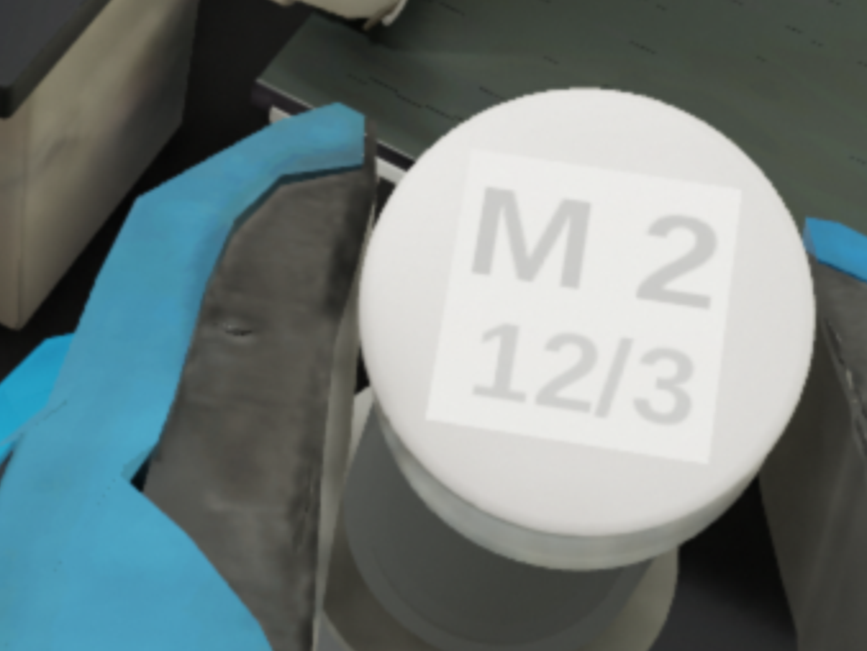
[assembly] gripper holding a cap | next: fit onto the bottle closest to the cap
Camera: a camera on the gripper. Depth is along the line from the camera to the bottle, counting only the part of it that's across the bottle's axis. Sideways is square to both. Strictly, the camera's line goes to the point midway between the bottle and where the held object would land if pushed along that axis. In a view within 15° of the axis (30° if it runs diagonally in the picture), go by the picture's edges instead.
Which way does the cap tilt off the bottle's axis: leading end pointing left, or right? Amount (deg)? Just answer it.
3° right
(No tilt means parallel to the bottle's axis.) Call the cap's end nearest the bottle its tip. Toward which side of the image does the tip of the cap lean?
Right
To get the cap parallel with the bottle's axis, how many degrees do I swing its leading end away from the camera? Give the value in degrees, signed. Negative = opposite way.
-26
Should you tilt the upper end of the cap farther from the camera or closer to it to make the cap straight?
farther
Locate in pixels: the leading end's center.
[577, 355]
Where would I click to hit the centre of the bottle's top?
[545, 409]
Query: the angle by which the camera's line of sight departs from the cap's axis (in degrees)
10
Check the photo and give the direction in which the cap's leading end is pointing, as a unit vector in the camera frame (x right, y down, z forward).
[0.01, 0.32, 0.95]
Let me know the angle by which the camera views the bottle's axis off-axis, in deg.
33
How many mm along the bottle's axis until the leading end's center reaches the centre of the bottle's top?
11 mm
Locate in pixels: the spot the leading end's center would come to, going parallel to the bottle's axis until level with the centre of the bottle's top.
[551, 411]
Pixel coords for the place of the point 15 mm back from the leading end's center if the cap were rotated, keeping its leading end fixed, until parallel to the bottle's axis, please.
[617, 272]
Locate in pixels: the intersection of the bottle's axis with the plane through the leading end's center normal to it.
[572, 354]
